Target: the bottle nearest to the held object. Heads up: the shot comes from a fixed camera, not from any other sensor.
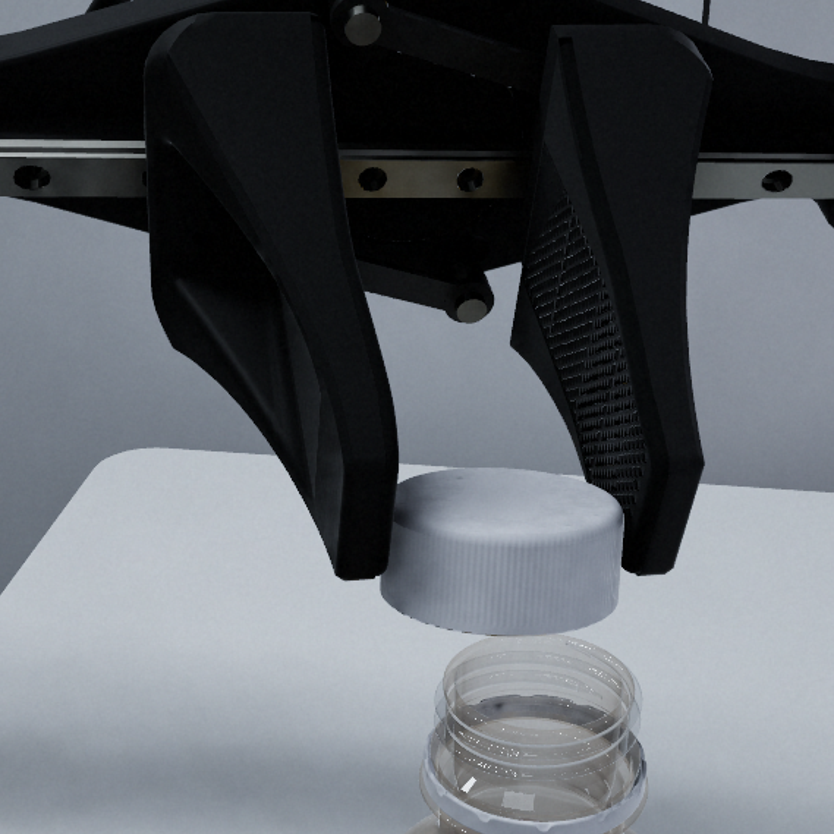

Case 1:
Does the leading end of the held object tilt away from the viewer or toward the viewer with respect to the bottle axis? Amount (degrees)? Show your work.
Leading end at (498, 593)
10 mm back along its center line: (502, 518)
If it were straight, that would be at (501, 523)
The difference has a component of 6.1 px away from the viewer
At about 3.63 px/mm, that's 6.1 / 3.63 = 1.7 mm
Its top leans asin(1.7 / 10) = 10° that way, so its leading end points toward the viewer
Answer: Toward, 10°
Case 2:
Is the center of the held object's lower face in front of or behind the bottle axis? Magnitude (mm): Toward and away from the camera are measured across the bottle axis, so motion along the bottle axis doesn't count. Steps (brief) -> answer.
Leading end at (498, 593), bottle at (540, 679)
Gap along the axis ≈ 12.2 mm
Pushed straight on, it lands at (494, 675)
Its miss has a component of 1.5 px away from the viewer
Scale that way ≈ 4.15 px/mm
Offset = 1.5 / 4.15 = 0.4 mm
Answer: Behind, 0.4 mm
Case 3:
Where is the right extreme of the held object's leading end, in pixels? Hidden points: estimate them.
(617, 600)
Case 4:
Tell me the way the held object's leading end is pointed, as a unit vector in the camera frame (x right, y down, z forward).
[-0.04, 0.96, 0.29]
